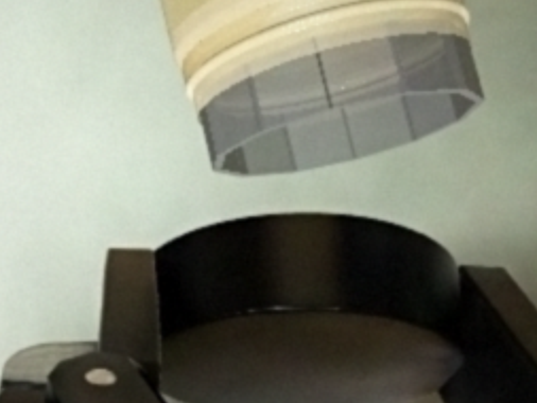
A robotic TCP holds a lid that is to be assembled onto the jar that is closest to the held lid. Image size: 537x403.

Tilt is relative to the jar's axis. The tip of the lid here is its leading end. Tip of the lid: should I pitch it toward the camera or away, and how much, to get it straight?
Toward, 19°
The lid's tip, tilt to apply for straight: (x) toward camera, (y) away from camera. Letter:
x
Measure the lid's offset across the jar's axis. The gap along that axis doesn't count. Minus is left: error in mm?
-13.0 mm
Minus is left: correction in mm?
13.0 mm
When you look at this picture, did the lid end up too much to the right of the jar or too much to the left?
left
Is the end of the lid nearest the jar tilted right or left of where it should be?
right
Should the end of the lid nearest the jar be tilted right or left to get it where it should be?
left
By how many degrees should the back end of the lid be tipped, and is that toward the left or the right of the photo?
9°, toward the right.
